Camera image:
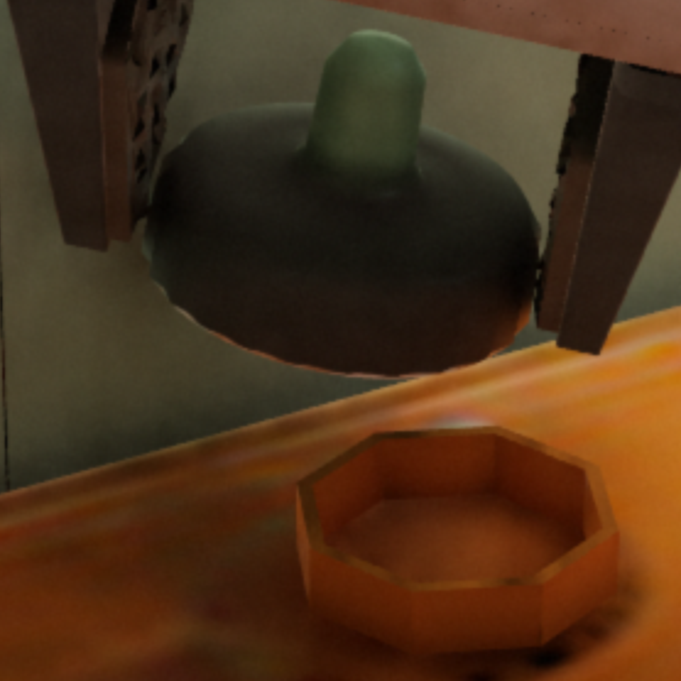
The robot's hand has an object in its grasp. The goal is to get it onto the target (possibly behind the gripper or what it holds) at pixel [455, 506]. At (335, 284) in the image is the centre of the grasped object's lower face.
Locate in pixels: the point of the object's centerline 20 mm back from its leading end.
(372, 89)
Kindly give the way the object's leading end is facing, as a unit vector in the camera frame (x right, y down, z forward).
[-0.19, 0.86, 0.48]
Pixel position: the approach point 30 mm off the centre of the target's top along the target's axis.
(460, 218)
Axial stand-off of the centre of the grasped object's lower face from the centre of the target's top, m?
0.019 m
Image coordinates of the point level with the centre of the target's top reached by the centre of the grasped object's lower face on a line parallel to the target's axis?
(335, 464)
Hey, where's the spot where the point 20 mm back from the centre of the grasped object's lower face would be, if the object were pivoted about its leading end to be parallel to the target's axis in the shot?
(335, 88)
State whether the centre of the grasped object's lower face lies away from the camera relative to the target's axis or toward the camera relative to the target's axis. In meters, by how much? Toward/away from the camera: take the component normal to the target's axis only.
Away, 0.007 m
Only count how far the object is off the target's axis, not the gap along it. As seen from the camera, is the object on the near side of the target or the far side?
far
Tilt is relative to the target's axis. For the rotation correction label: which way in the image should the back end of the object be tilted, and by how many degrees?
Left, 9°
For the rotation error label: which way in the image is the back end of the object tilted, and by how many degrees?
Right, 9°
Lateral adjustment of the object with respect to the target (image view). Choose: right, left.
Right
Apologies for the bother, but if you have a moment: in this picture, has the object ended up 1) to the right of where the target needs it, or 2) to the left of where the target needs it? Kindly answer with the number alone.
2
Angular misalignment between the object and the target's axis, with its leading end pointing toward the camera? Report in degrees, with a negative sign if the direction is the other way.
1
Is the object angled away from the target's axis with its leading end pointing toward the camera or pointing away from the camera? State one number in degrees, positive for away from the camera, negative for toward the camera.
-1
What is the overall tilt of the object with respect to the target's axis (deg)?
9 degrees
